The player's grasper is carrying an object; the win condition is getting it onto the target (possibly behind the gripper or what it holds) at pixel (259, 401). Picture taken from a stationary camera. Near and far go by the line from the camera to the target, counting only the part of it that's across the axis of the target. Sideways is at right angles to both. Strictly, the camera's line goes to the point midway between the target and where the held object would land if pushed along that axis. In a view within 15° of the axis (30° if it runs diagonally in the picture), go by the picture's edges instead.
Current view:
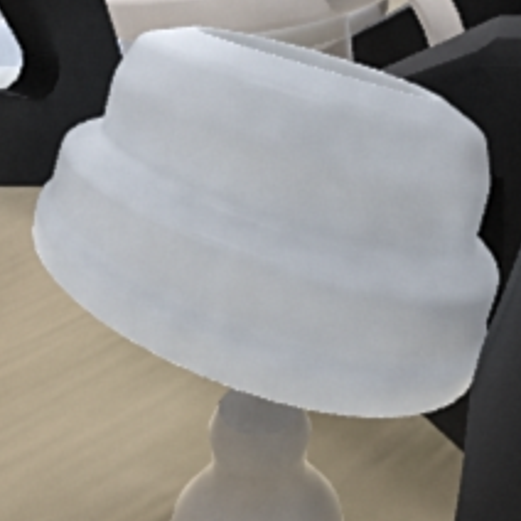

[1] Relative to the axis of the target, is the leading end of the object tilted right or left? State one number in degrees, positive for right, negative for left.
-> -20.2
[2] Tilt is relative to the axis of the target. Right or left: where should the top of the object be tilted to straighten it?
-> left
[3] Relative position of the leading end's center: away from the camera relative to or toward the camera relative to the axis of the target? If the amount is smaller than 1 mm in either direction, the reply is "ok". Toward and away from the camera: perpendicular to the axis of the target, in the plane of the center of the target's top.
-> Away
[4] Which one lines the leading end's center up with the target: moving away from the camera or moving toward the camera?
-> Toward
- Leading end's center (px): (262, 273)
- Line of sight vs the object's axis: 68.7°
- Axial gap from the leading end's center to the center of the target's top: 13 mm
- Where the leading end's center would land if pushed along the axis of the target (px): (265, 368)
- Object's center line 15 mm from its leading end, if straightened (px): (250, 142)
